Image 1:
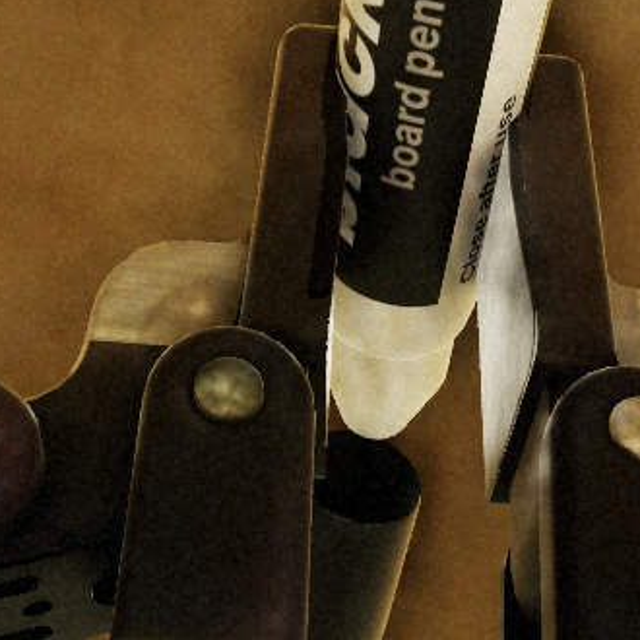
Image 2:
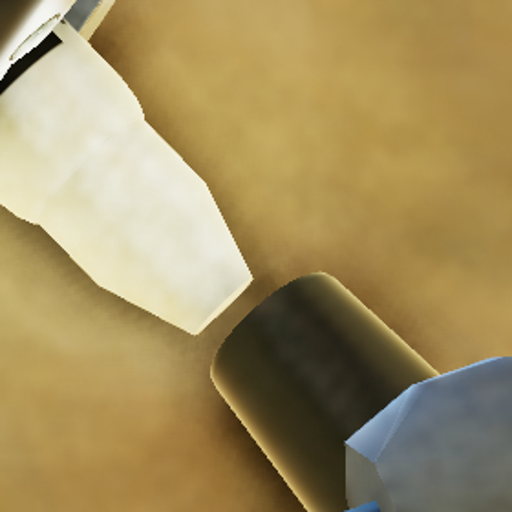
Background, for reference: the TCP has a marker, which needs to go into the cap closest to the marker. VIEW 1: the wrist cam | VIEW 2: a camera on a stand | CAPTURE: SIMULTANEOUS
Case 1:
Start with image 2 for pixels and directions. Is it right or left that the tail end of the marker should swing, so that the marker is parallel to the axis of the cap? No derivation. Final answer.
right
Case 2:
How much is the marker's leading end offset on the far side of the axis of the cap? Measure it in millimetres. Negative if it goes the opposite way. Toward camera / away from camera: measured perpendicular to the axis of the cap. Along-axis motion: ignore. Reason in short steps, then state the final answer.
Image 2: leading end at (223, 306), cap at (272, 329)
Image 1: leading end at (374, 410), cap at (358, 477)
Let g be the gap along the axis, d the offset away from image 2's camera, and s the offset to the right in image 2
s ≈ -2.0 mm
In image 2 it looks 4.9 mm out along the axis: 0.95 g - 0.32 d = 4.9
In image 1 it looks 7.8 mm out along the axis: 0.73 g + 0.66 d - 0.17 s = 7.8
Solving: g = 6.5 mm, d = 4.1 mm
=> 4.1
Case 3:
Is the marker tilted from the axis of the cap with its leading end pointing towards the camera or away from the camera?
away
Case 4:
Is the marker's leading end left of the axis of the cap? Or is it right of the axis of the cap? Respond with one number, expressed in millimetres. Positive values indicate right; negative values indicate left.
-2.0
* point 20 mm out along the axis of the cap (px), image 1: (405, 348)
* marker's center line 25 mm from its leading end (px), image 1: (399, 266)
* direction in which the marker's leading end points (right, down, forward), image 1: [-0.08, 0.72, 0.68]
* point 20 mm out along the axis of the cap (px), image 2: (142, 184)
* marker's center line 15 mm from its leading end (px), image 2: (116, 197)
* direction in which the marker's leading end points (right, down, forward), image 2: [0.70, 0.71, -0.04]
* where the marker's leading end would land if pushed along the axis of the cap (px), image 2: (265, 353)
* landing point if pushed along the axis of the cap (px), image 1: (360, 450)
